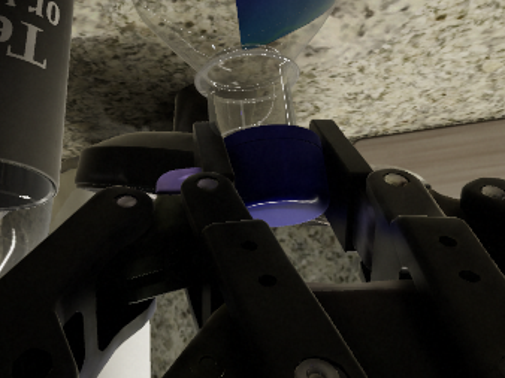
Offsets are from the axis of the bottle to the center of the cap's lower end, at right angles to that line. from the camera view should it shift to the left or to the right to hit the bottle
to the left
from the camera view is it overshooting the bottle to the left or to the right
to the right
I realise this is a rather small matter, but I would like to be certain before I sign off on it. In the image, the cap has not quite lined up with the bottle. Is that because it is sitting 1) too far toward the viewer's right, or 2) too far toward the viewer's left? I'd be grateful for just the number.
1
